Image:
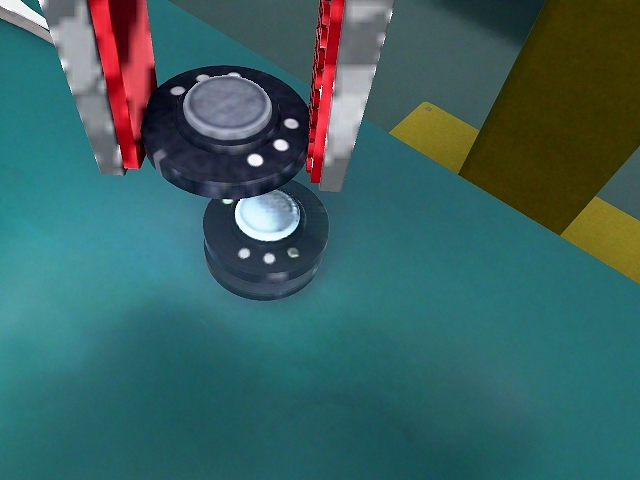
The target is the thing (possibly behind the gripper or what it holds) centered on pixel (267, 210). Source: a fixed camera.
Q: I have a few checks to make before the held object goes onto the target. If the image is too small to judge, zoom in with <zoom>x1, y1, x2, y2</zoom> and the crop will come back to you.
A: <zoom>90, 70, 370, 350</zoom>
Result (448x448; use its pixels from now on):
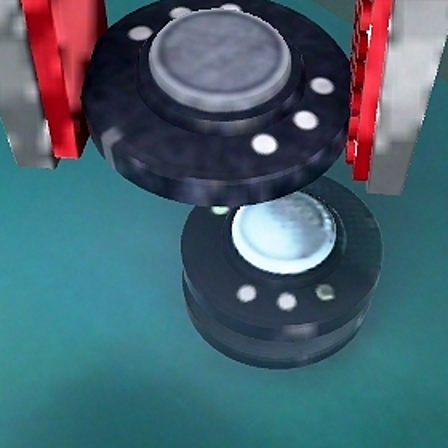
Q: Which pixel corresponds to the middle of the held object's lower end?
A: (223, 106)
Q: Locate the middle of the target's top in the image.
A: (284, 224)
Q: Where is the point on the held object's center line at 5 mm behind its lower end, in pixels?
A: (222, 79)
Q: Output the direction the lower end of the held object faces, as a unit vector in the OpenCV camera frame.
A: [-0.13, 0.55, 0.83]
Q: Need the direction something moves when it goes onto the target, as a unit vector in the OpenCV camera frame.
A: [-0.12, 0.57, 0.81]
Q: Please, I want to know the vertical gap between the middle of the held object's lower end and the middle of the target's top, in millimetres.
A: 30.1
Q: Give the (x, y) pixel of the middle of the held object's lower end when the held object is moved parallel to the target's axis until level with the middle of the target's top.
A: (229, 239)
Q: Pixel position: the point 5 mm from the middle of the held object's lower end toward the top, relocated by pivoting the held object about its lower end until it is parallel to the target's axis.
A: (221, 78)
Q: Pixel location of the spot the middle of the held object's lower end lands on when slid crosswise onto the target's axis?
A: (290, 92)
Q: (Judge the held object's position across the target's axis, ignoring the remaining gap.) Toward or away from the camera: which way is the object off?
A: Toward the camera
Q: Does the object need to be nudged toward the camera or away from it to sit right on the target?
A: Away from it
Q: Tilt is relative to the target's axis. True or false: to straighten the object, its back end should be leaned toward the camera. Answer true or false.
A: false
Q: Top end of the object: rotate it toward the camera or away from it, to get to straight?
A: Away
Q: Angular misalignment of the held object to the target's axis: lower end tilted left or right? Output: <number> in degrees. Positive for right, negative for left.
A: 0
